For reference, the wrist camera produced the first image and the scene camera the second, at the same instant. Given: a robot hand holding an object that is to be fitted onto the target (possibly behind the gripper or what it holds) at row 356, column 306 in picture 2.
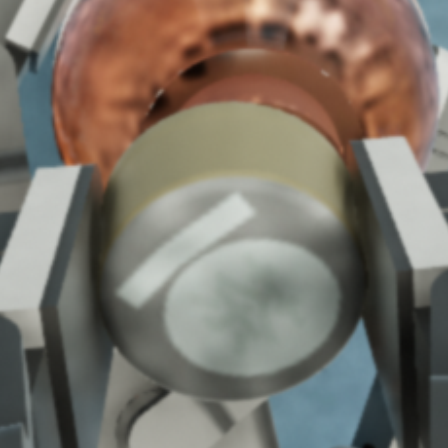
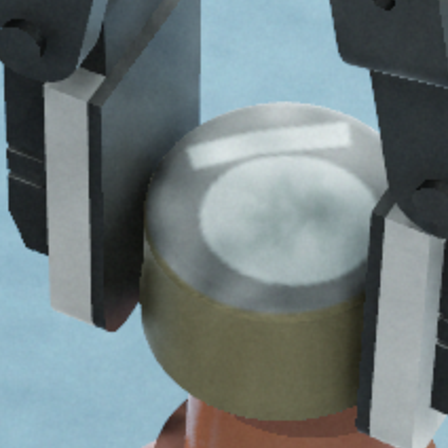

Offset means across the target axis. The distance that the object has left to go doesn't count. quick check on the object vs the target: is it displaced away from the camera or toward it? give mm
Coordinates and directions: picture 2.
away from the camera, 1 mm
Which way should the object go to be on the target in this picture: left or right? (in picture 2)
right
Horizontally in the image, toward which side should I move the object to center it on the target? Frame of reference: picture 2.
The right.
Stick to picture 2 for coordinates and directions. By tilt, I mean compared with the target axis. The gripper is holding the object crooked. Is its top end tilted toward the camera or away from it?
toward
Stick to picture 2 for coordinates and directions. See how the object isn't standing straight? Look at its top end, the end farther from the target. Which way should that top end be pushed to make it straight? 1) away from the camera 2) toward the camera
1
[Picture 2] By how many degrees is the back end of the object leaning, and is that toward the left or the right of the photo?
3°, toward the left.
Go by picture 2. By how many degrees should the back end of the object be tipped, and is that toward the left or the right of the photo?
3°, toward the right.
